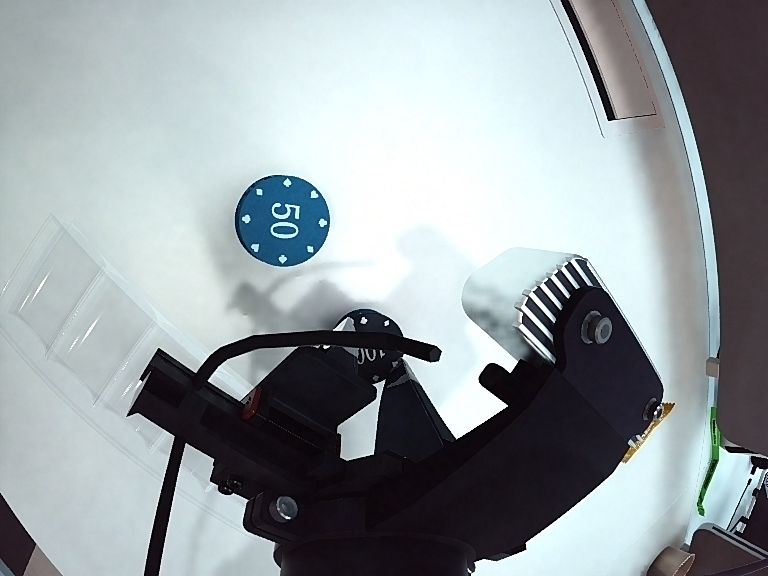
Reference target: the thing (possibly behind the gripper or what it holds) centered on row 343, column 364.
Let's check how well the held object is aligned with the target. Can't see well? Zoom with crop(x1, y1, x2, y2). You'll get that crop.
crop(290, 260, 460, 430)
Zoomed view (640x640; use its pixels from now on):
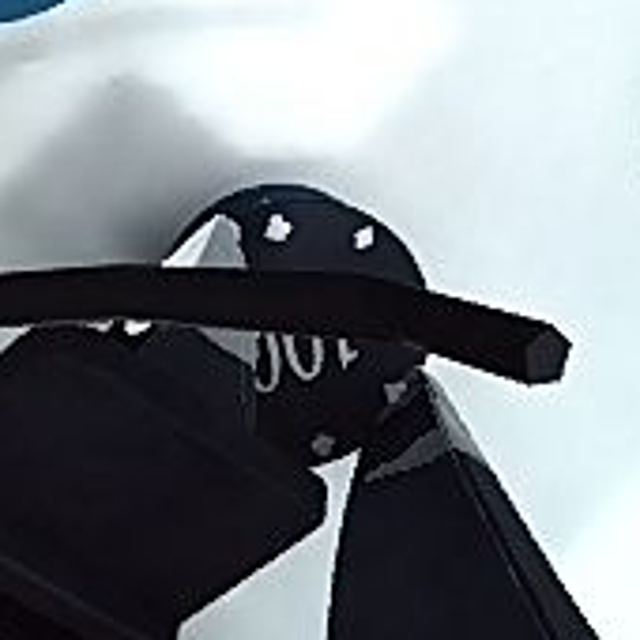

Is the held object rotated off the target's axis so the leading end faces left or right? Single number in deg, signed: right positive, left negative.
-3

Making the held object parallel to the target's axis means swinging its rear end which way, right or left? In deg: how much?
left, 3°

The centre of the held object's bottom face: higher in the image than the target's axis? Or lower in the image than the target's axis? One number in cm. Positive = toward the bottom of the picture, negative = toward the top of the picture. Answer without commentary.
-0.26

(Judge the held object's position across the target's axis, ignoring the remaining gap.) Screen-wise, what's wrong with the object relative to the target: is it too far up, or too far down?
It's too far up on the screen.
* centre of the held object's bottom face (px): (294, 333)
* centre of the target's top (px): (282, 312)
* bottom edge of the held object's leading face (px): (292, 462)
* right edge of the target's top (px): (402, 304)
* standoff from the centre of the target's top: 2.30 cm
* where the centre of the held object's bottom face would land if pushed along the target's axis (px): (254, 297)
